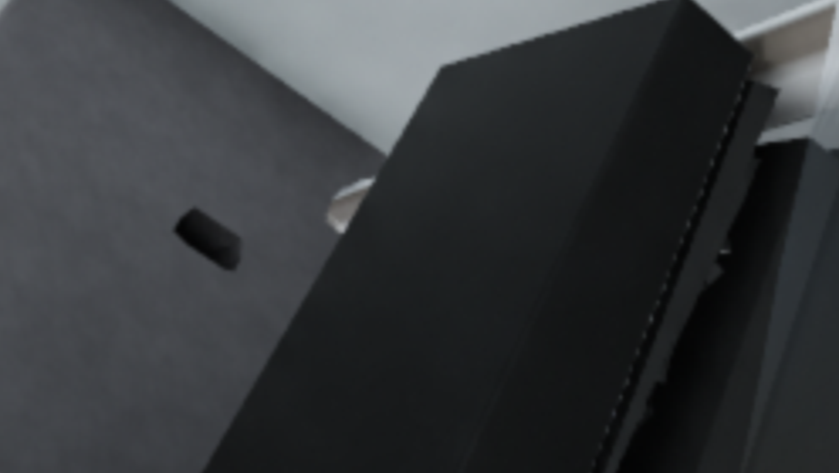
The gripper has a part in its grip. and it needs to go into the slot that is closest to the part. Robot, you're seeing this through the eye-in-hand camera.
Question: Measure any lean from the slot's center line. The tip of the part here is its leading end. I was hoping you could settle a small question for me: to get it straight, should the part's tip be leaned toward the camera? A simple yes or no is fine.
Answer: No
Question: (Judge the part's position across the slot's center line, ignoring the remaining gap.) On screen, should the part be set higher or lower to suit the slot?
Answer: higher
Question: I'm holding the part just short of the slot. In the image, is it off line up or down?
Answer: down
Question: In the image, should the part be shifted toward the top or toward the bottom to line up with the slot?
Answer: Toward the top
